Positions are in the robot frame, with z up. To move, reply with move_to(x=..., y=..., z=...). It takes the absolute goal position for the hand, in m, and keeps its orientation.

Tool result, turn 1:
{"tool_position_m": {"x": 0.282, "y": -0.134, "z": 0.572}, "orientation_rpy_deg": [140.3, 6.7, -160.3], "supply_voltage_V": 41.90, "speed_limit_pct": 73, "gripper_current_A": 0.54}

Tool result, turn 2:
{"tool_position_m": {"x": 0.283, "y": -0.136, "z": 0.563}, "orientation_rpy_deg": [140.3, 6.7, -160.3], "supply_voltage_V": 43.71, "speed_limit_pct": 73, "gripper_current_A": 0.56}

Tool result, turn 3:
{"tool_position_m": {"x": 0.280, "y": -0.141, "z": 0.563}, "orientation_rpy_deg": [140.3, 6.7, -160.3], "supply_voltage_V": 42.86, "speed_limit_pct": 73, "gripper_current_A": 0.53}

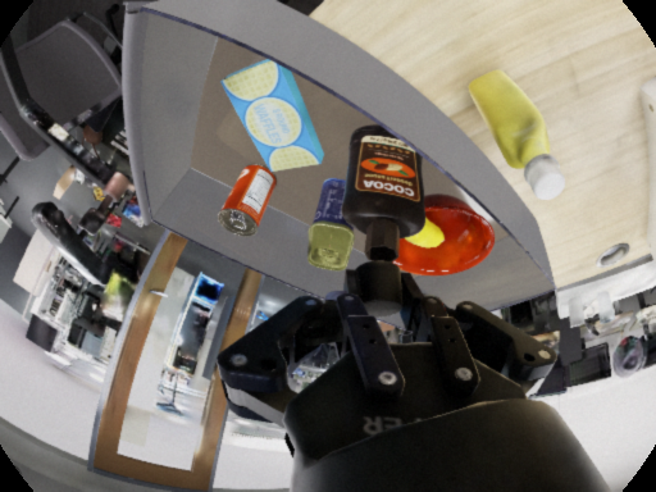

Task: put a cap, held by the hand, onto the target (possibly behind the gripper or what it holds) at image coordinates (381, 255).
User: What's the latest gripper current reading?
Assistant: 0.53 A
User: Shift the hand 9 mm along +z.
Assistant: move_to(x=0.280, y=-0.141, z=0.572)
